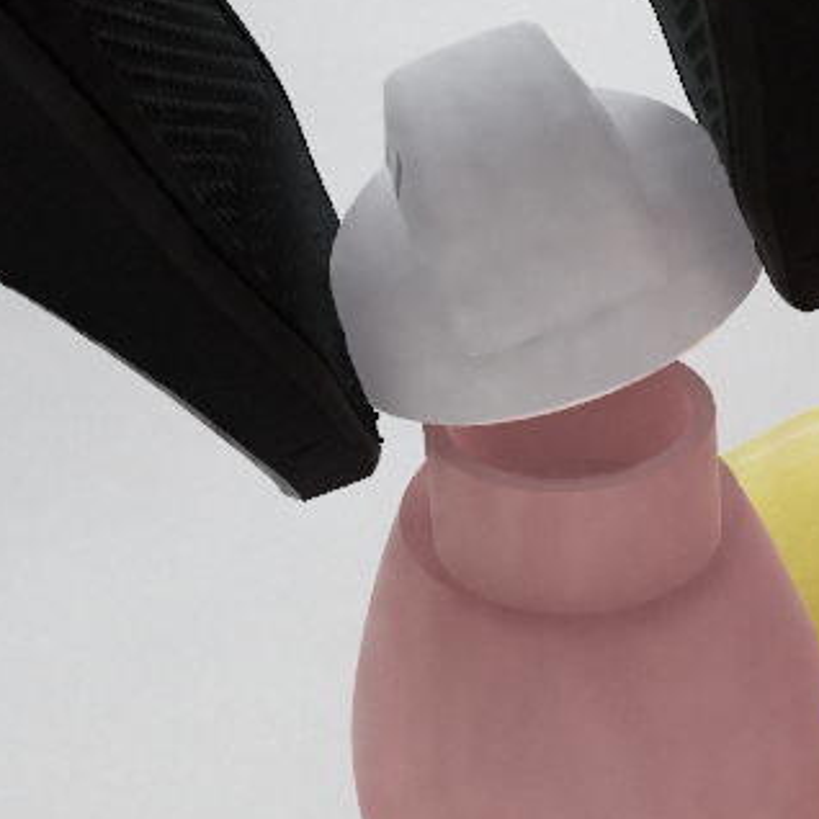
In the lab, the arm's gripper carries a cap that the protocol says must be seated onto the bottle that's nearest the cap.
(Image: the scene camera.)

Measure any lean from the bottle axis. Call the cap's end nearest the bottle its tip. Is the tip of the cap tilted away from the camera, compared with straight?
No
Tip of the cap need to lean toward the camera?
No
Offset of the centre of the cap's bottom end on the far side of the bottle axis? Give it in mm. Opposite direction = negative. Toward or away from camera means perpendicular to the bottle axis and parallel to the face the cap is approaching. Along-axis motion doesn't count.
4
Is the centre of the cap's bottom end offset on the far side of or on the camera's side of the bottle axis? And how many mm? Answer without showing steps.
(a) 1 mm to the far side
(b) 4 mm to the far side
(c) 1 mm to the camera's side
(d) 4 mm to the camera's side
b
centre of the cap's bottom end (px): (559, 317)
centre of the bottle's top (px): (567, 410)
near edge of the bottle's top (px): (573, 492)
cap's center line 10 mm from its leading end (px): (510, 182)
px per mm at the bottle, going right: 15.5
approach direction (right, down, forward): [0.10, 0.92, 0.39]
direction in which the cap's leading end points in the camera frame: [0.34, 0.89, 0.29]
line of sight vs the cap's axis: 66.2 degrees
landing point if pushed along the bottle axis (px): (564, 378)
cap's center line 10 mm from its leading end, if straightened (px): (549, 179)
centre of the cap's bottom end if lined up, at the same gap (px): (562, 347)
